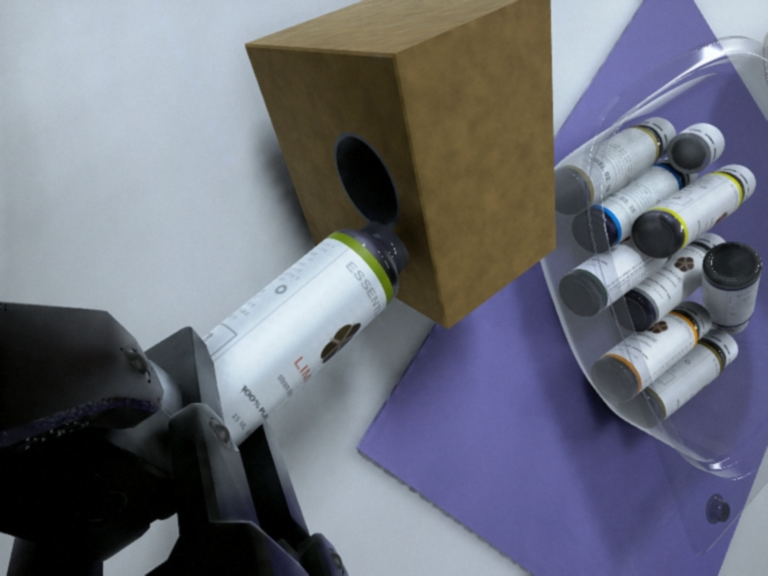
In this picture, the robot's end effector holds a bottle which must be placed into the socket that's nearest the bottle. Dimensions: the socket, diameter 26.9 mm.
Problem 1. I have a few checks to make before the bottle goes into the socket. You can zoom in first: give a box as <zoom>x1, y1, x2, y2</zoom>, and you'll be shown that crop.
<zoom>70, 0, 540, 470</zoom>
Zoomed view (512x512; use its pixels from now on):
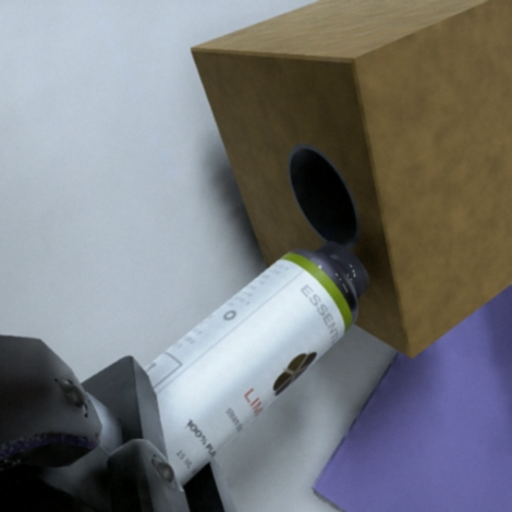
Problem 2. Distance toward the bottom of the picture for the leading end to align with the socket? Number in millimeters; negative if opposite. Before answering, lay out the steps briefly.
Leading end at (345, 267), socket at (321, 199)
Gap along the axis ≈ 6.0 mm
Pushed straight in, it lands at (363, 256)
Its miss has a component of 70.3 px toward the bottom of the picture
Scale that way ≈ 3.97 px/mm
Offset = 70.3 / 3.97 = 17.7 mm
So: -17.7
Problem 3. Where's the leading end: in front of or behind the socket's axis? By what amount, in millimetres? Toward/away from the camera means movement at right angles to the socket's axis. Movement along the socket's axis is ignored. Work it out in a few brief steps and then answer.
Leading end at (345, 267), socket at (321, 199)
Gap along the axis ≈ 6.0 mm
Pushed straight in, it lands at (363, 256)
Its miss has a component of 8.4 px toward the viewer
Scale that way ≈ 1.86 px/mm
Offset = 8.4 / 1.86 = 4.5 mm
So: In front, 4.5 mm
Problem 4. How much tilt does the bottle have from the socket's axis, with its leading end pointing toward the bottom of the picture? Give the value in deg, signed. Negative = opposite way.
-8
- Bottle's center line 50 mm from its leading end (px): (187, 405)
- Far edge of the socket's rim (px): (303, 213)
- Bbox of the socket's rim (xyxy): [290, 148, 356, 246]
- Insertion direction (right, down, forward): [0.77, -0.51, 0.40]
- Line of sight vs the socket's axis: 62°
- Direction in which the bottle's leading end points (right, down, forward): [0.68, -0.62, 0.40]
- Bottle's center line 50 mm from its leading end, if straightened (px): (166, 379)
